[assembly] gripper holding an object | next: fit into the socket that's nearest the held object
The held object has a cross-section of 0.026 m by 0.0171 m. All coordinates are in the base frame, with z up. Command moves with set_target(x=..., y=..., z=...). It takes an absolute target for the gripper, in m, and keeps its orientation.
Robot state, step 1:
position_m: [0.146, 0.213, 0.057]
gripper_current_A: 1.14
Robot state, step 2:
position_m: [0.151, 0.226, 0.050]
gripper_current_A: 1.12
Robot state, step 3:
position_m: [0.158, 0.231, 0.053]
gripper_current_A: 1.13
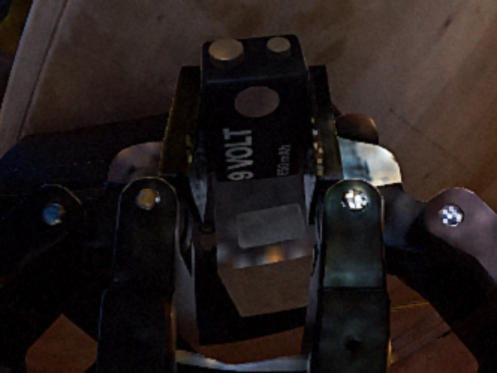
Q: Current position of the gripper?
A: [0.158, 0.231, 0.053]
